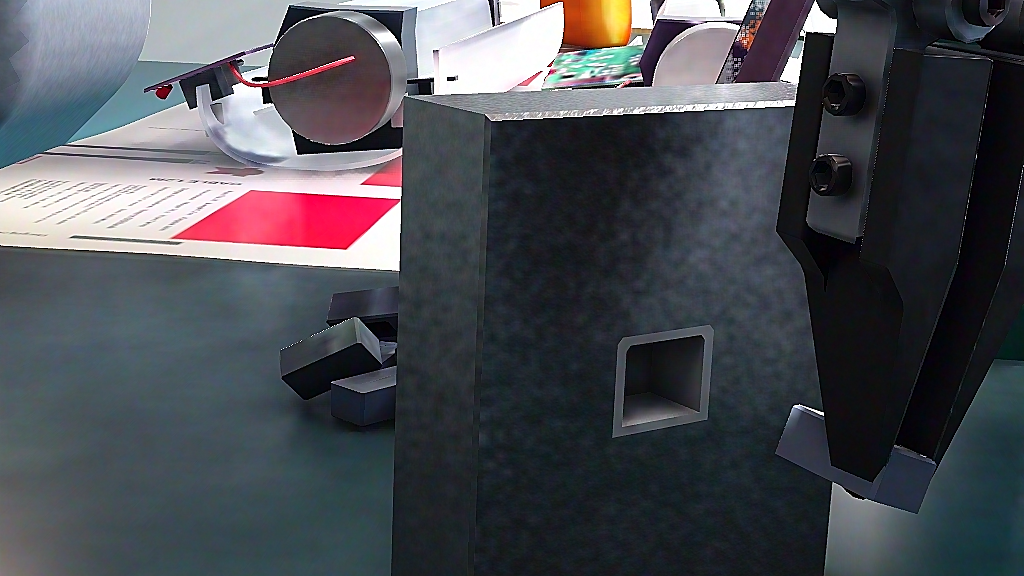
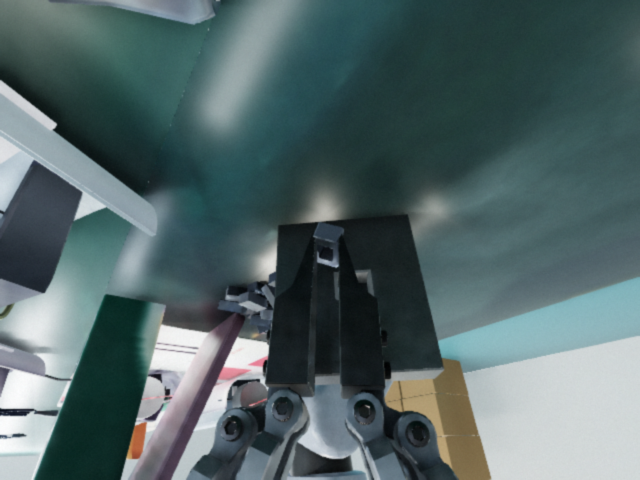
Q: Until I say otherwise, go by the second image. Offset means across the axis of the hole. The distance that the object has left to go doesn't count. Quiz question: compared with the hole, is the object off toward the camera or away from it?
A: Away from it
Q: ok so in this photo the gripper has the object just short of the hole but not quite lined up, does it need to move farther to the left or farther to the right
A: farther to the right
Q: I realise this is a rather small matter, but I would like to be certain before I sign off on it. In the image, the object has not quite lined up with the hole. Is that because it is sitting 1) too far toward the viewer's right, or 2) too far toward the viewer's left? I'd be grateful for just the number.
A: 2
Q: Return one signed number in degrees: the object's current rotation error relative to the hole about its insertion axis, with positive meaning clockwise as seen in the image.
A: 21
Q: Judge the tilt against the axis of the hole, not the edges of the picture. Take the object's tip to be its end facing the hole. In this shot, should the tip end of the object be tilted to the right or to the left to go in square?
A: It should be tilted to the right.
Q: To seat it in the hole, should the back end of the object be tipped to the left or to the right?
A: left
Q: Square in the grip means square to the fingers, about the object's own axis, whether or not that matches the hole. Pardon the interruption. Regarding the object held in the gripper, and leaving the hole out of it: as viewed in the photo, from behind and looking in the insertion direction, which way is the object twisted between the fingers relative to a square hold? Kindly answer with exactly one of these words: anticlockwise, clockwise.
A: clockwise
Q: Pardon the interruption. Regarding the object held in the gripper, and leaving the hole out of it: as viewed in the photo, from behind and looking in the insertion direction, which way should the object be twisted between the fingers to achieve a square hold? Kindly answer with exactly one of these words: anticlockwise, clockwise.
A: anticlockwise
